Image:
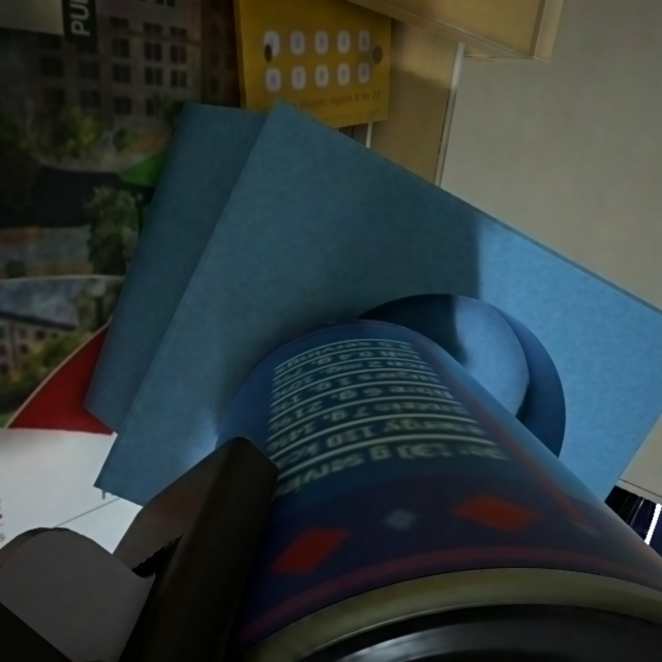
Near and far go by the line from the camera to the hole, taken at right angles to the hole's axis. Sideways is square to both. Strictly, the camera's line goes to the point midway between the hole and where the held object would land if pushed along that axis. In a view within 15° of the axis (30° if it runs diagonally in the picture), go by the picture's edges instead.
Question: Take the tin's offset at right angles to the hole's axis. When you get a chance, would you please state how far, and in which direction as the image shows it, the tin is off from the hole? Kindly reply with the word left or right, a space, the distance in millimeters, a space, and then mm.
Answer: left 21 mm
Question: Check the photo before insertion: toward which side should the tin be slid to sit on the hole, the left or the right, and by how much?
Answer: The right, 21 mm
